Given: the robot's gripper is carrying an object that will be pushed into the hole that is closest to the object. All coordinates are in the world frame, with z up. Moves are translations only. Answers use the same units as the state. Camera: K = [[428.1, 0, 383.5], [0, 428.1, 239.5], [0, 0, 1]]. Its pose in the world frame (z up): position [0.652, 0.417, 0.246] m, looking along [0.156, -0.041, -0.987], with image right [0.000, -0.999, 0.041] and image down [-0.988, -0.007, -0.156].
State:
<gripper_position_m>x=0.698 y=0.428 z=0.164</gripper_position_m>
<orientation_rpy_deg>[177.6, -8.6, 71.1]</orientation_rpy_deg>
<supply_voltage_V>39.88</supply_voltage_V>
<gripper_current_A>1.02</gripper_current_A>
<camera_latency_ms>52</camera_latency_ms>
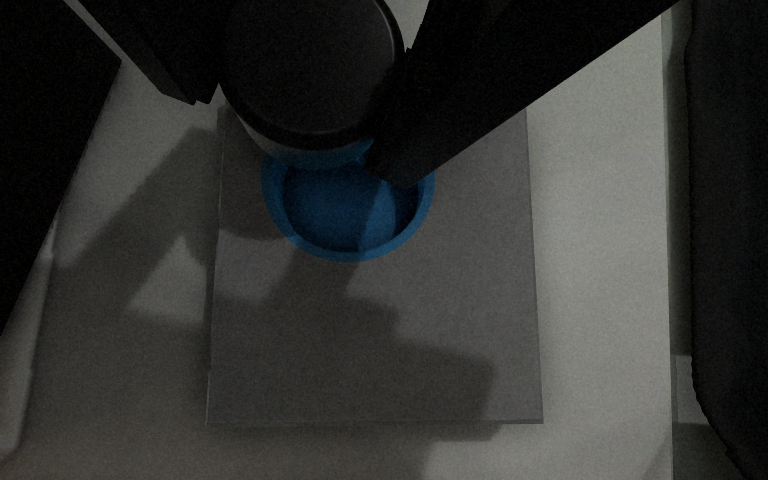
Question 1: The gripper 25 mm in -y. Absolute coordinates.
x=0.698 y=0.403 z=0.164
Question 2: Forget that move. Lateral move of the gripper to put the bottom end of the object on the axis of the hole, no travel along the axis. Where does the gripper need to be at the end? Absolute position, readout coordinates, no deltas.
x=0.681 y=0.420 z=0.164
